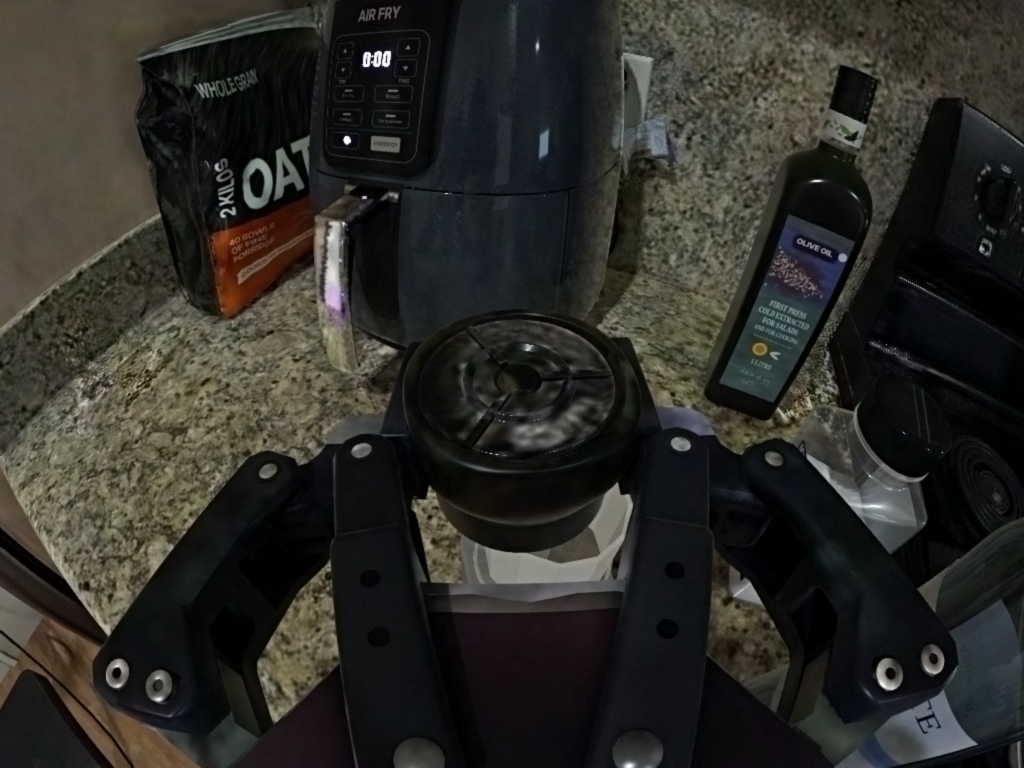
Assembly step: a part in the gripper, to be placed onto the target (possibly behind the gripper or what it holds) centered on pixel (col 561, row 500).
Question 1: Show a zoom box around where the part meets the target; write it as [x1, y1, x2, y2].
[310, 270, 670, 630]
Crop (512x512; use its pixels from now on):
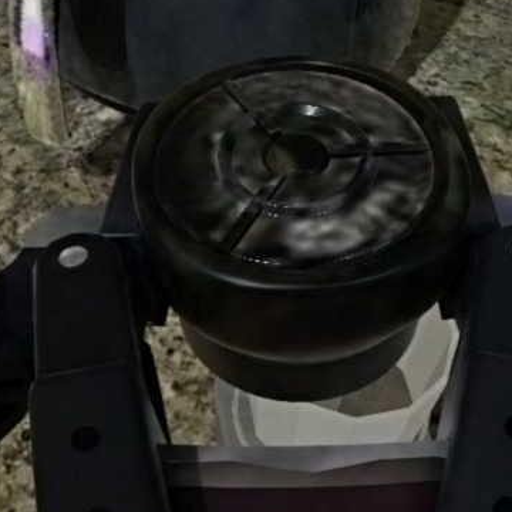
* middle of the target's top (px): (357, 327)
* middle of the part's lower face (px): (298, 296)
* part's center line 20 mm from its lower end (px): (297, 231)
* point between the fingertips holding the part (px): (298, 136)
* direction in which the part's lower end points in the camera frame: [0.02, 0.71, 0.70]
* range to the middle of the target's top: 13.0 cm
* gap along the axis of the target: 4 mm
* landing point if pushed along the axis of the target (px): (296, 308)
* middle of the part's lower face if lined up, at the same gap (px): (360, 315)
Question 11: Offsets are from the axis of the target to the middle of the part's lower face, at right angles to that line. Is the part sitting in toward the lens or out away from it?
out
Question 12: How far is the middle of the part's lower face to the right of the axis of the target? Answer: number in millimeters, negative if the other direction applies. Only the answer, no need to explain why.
-13
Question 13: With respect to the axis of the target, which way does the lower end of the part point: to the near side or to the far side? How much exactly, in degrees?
far side, 1 degree
